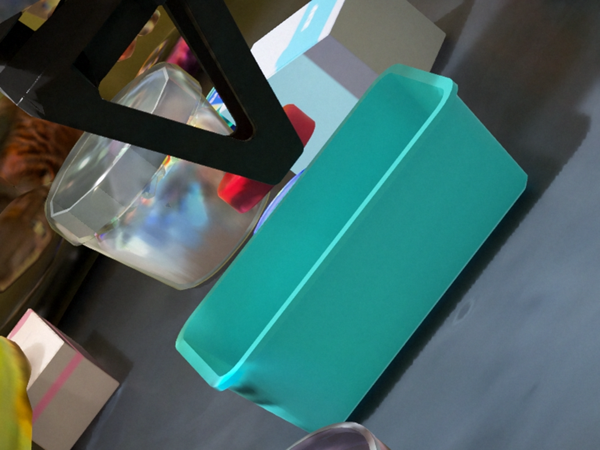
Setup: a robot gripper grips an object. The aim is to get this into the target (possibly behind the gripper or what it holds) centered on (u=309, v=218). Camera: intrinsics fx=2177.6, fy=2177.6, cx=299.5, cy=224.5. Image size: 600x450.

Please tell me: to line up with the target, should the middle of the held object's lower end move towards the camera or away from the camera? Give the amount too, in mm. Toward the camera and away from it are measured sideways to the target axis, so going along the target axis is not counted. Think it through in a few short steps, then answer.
Leading end at (278, 168), target at (309, 218)
Gap along the axis ≈ 8.6 mm
Pushed straight in, it lands at (300, 185)
Its miss has a component of 27.9 px away from the camera
Scale that way ≈ 0.98 px/mm
Offset = 27.9 / 0.98 = 28.5 mm
Answer: 28.5 mm towards
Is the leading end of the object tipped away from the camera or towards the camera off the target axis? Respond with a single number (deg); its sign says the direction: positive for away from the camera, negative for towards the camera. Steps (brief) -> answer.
If it were straight, the object would be seen about 74° from end-on
It's seen about 82° from end-on
Its tail end leans 82 - 74 = 8° away from the camera, so its leading end points towards the camera
Answer: -8
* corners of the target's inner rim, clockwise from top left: (386, 70), (450, 90), (223, 382), (180, 336)
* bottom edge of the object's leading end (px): (241, 214)
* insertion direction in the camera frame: [0.75, 0.59, 0.29]
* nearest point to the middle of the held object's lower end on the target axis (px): (286, 201)
